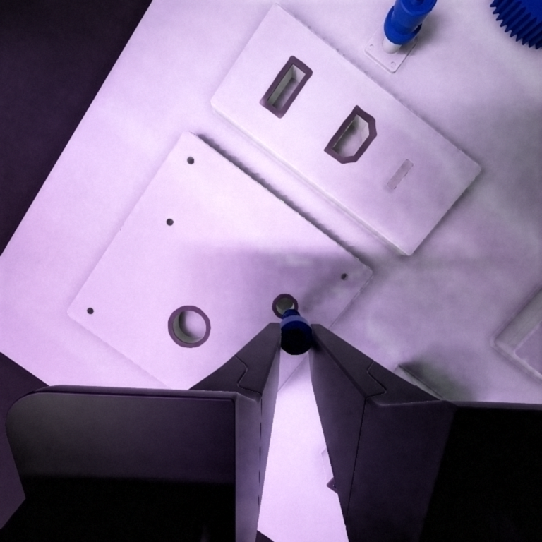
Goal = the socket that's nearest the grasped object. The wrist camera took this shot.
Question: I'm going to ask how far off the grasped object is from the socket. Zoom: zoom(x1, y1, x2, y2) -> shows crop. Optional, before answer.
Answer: zoom(230, 260, 330, 360)
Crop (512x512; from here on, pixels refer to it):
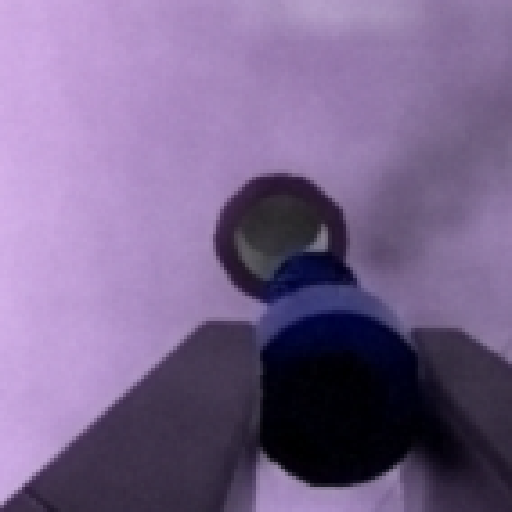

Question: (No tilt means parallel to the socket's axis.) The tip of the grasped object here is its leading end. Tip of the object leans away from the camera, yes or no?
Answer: Yes

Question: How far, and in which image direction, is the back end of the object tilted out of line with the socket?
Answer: 2° to the right

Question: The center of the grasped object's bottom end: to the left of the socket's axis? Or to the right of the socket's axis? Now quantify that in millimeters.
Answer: Right, 2.5 mm

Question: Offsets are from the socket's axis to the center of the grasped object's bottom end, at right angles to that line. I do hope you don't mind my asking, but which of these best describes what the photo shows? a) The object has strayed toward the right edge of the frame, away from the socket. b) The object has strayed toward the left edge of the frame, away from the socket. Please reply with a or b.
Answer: a

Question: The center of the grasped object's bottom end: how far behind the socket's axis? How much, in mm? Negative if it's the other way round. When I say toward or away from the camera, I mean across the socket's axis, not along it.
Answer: 3.2

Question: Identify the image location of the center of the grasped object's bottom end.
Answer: (312, 294)

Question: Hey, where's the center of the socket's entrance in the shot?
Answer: (281, 240)

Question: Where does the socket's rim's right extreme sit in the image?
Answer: (327, 237)

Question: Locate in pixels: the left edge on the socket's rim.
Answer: (235, 244)

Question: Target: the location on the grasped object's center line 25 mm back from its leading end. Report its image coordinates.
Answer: (334, 386)

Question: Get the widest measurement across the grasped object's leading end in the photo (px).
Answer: 92 px

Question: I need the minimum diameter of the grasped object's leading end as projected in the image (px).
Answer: 89 px

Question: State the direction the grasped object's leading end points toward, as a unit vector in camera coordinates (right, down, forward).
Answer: [0.01, -0.10, 1.00]

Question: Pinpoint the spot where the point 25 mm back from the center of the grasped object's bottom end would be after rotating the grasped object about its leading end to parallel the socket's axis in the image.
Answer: (324, 395)

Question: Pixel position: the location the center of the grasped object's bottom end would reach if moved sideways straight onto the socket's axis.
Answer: (282, 262)

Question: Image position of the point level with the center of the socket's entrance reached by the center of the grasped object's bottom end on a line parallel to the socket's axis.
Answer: (310, 270)
